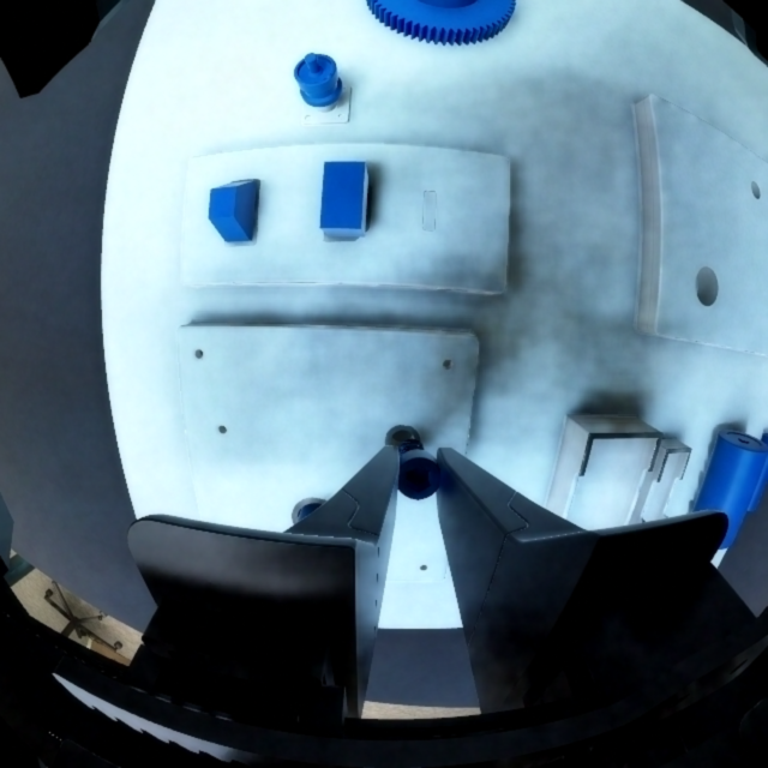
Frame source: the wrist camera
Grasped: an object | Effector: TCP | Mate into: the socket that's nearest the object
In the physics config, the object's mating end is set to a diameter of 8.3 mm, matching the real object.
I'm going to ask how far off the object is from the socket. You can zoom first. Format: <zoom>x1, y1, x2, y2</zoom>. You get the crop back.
<zoom>350, 420, 470, 540</zoom>
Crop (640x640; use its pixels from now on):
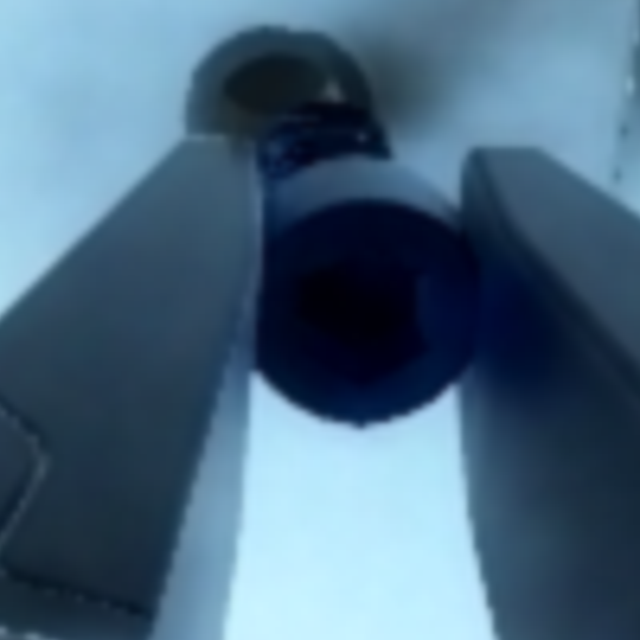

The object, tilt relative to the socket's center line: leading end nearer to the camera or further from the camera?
Further

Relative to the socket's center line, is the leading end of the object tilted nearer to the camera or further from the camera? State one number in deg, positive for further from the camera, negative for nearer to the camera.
7

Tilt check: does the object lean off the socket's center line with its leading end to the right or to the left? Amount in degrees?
Left, 2°

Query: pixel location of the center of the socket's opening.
[279, 114]

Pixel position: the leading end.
[326, 157]

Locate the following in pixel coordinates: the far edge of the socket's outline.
[286, 172]

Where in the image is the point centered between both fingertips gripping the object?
[329, 228]

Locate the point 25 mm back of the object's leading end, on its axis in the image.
[360, 294]

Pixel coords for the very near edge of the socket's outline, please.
[271, 53]

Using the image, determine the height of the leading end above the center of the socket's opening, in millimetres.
4.5 mm

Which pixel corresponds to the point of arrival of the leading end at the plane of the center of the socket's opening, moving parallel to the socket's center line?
[322, 130]

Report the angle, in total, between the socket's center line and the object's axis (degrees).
8°
